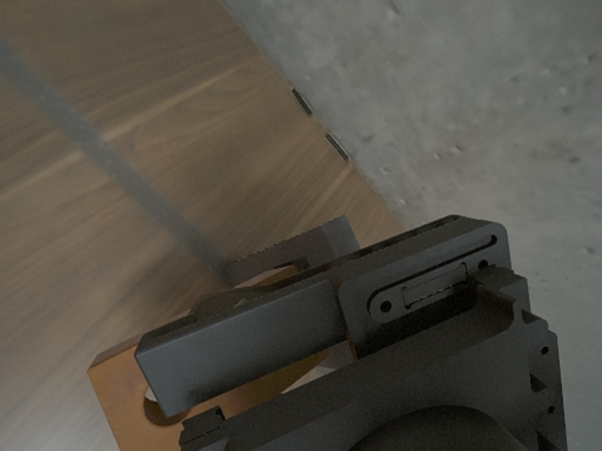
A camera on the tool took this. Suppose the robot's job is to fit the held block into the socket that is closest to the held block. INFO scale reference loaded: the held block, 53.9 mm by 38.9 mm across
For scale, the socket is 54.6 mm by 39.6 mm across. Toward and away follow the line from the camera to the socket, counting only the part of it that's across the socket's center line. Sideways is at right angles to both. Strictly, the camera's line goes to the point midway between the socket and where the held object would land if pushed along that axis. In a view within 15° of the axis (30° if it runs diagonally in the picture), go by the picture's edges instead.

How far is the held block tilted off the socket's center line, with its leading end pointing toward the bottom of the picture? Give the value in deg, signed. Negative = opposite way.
3
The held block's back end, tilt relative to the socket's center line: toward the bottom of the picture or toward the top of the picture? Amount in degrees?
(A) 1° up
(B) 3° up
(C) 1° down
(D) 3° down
B
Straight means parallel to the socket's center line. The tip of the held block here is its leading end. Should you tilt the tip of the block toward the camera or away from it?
away
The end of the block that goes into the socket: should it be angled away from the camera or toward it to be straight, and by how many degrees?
Away from the camera, 6°
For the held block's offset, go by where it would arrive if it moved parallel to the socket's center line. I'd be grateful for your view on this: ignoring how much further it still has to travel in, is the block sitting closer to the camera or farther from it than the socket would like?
closer
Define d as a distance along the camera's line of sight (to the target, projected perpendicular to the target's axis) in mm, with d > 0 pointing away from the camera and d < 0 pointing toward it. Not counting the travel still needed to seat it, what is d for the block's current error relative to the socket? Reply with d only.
-3.7
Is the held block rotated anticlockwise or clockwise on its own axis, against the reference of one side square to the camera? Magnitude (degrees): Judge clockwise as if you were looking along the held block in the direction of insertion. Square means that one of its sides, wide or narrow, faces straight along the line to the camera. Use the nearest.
14° clockwise
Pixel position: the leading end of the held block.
x=298, y=308
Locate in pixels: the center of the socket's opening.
x=305, y=301
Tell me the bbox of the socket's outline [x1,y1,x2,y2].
[273, 256, 344, 341]
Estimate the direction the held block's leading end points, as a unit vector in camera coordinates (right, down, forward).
[0.79, -0.34, 0.52]
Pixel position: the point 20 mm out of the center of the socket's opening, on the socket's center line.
x=281, y=317
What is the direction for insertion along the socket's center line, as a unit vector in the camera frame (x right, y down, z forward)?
[0.72, -0.33, 0.61]
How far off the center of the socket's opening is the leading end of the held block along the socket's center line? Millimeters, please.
9.5 mm
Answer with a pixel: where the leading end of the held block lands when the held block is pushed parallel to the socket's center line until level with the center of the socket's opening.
x=309, y=300
